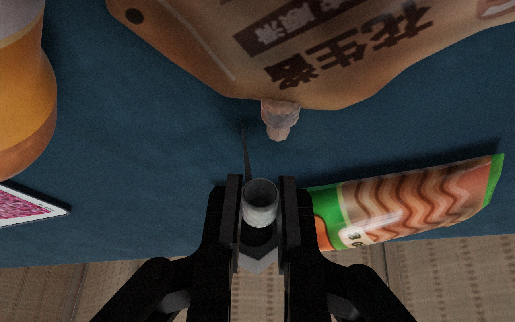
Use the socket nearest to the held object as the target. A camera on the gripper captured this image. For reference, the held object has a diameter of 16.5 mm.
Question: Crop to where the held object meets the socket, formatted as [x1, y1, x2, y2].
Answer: [200, 190, 300, 290]
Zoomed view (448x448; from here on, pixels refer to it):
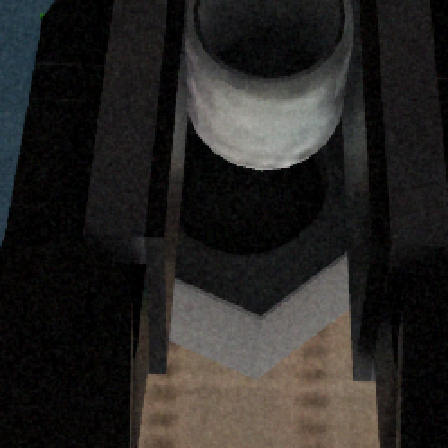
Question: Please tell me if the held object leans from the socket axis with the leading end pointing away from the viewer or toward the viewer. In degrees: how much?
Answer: toward, 5°
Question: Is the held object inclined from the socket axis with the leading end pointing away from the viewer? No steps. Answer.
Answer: no
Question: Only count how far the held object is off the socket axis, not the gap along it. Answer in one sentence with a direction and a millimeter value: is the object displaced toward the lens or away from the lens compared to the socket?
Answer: It is displaced 4.7 mm away from the lens.
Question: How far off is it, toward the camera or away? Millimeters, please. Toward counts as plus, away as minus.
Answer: -4.7 mm
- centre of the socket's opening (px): (243, 167)
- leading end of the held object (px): (264, 102)
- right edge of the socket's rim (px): (331, 171)
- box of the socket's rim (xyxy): [156, 85, 330, 254]
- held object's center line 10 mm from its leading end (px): (266, 58)
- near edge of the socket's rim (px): (239, 254)
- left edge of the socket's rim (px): (156, 163)
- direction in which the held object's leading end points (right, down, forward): [-0.02, 0.56, 0.83]
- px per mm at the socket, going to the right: 9.2
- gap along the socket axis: 7.6 mm
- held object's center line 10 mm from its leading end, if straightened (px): (266, 67)
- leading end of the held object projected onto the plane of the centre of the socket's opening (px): (263, 126)
